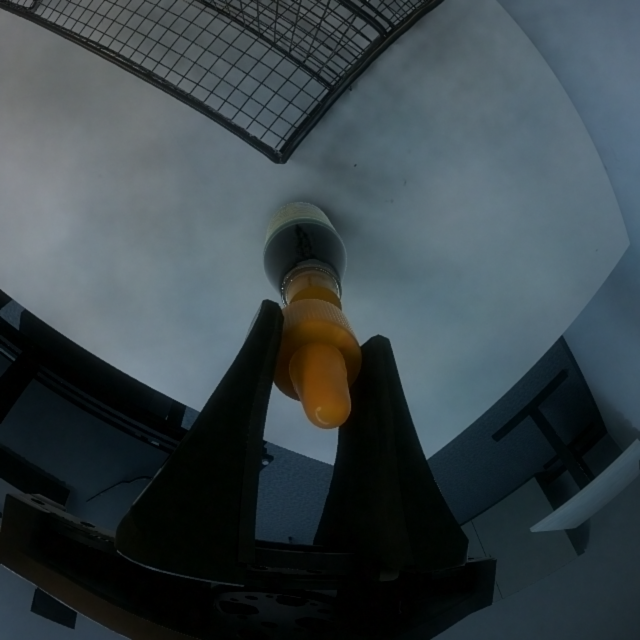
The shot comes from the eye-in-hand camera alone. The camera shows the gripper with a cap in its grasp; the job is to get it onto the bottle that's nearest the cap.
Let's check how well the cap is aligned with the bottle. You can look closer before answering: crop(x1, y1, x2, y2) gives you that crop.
crop(160, 210, 430, 480)
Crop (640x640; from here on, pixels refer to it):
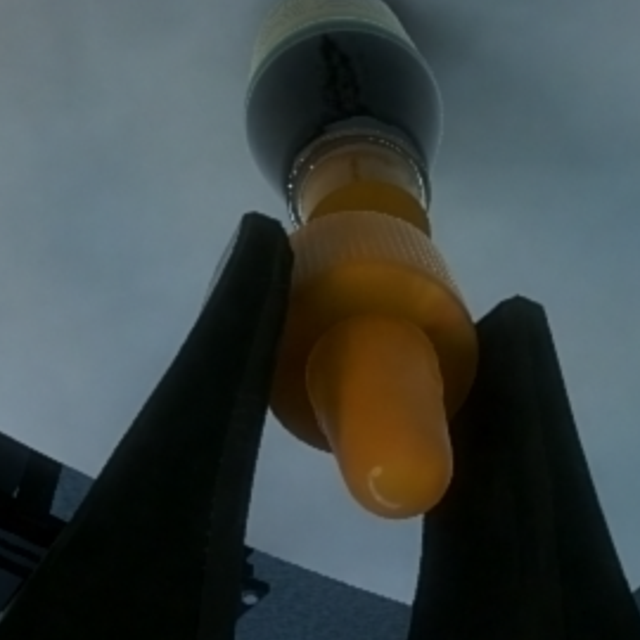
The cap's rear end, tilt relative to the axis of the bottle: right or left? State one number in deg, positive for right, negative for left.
3
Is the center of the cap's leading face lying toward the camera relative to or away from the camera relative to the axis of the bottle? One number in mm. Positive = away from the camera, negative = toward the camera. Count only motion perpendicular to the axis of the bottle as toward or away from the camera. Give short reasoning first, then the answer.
Leading end at (353, 306), bottle at (367, 239)
Gap along the axis ≈ 32.7 mm
Pushed straight on, it lands at (339, 212)
Its miss has a component of 31.5 px toward the camera
Scale that way ≈ 4.56 px/mm
Offset = 31.5 / 4.56 = 6.9 mm
Answer: -6.9
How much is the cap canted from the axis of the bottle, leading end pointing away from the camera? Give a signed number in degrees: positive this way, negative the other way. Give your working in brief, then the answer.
If it were straight, the cap would be seen about 34° from end-on
It's seen about 26° from end-on
Its rear end leans 34 - 26 = 8° toward the camera, so its leading end points away from the camera
Answer: 8
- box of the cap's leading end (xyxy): [251, 209, 453, 393]
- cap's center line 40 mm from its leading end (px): (396, 461)
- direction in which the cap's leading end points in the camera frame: [-0.14, -0.36, 0.92]
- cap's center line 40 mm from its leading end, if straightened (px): (383, 502)
